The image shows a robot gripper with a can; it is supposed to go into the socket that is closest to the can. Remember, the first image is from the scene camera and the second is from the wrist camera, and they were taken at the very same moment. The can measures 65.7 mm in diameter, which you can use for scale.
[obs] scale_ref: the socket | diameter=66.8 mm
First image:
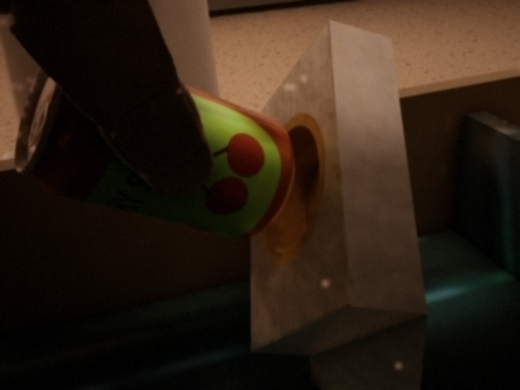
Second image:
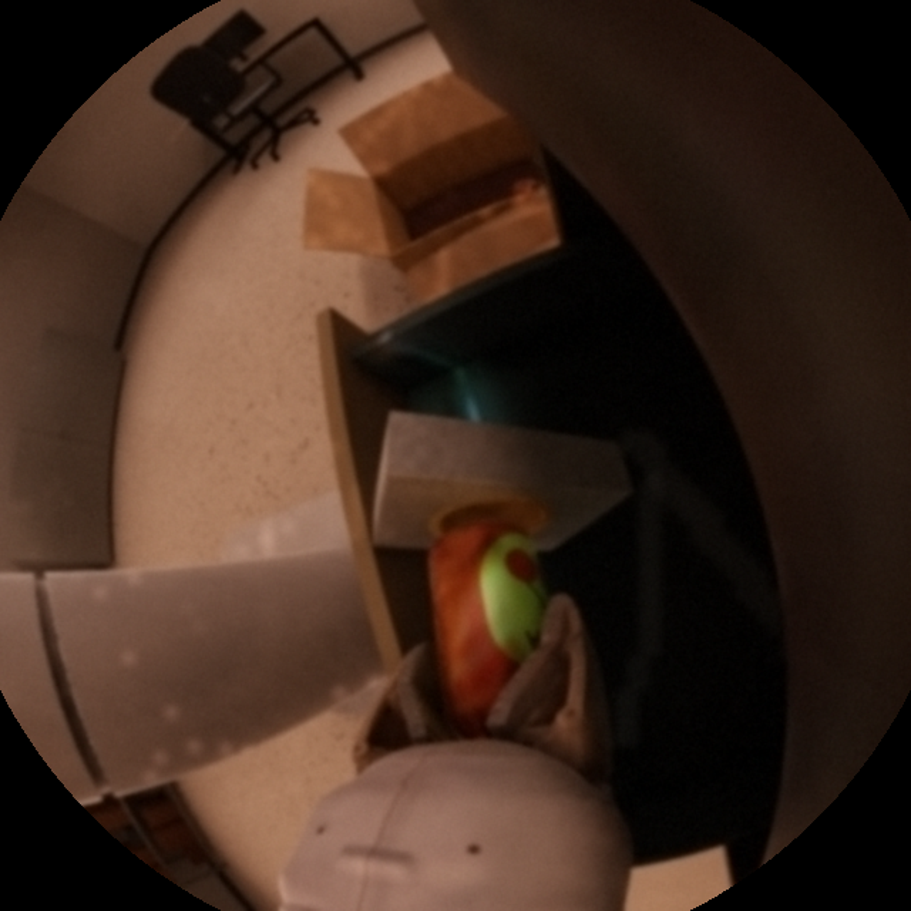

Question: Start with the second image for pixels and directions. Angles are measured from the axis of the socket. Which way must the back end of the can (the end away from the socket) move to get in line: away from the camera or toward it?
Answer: Away from the camera
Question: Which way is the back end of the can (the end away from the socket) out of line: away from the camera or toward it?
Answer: Toward it
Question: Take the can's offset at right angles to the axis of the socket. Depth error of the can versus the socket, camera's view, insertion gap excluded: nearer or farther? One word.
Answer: farther
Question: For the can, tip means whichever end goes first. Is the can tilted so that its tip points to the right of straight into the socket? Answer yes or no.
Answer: no
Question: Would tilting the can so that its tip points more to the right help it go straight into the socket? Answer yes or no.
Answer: yes
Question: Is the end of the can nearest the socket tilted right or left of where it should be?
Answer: left
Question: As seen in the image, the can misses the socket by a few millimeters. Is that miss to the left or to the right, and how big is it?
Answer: To the left, 9 mm
